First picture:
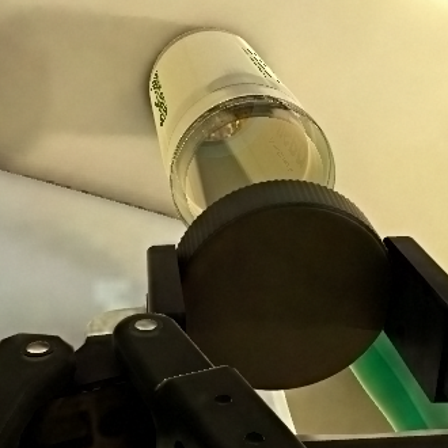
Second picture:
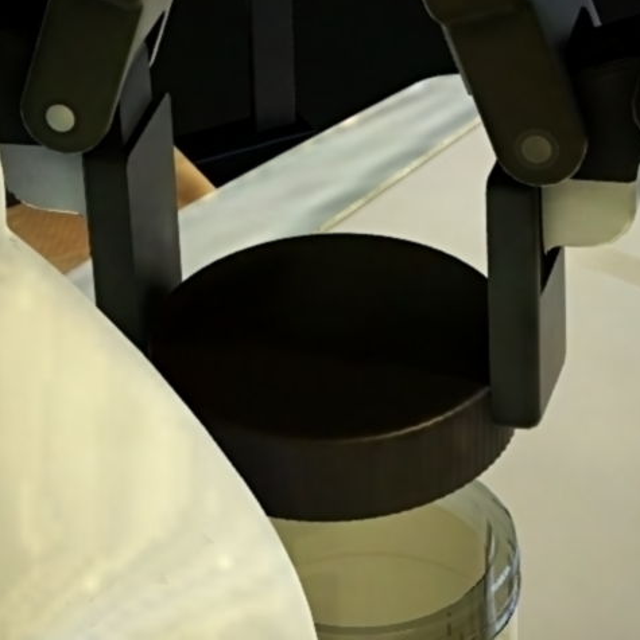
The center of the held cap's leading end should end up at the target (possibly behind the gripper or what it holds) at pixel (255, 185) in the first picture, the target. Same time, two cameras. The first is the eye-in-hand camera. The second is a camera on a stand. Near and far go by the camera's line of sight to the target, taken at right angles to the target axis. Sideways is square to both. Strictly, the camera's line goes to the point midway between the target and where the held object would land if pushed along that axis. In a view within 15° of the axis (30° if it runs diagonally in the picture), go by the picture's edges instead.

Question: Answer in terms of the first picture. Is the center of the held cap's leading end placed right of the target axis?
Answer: No
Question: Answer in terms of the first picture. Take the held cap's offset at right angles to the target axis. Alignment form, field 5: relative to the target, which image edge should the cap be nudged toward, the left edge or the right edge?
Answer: Right edge
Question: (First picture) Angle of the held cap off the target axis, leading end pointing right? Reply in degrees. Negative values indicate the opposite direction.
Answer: 1
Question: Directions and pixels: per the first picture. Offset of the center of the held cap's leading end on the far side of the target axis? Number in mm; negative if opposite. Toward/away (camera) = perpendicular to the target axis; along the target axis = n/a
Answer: 9.7
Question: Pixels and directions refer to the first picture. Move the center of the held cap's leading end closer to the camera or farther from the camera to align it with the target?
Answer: Closer
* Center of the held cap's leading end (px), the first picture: (274, 276)
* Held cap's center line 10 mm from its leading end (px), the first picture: (283, 297)
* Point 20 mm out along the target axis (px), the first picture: (270, 216)
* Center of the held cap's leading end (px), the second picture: (334, 409)
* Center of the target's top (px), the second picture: (362, 537)
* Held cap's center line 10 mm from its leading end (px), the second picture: (331, 349)
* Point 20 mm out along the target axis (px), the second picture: (359, 427)
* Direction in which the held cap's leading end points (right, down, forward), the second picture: [0.03, 0.83, 0.55]
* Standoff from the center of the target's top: 30.9 mm
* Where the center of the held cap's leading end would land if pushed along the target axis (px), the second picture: (340, 584)
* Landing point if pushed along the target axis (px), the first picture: (250, 221)
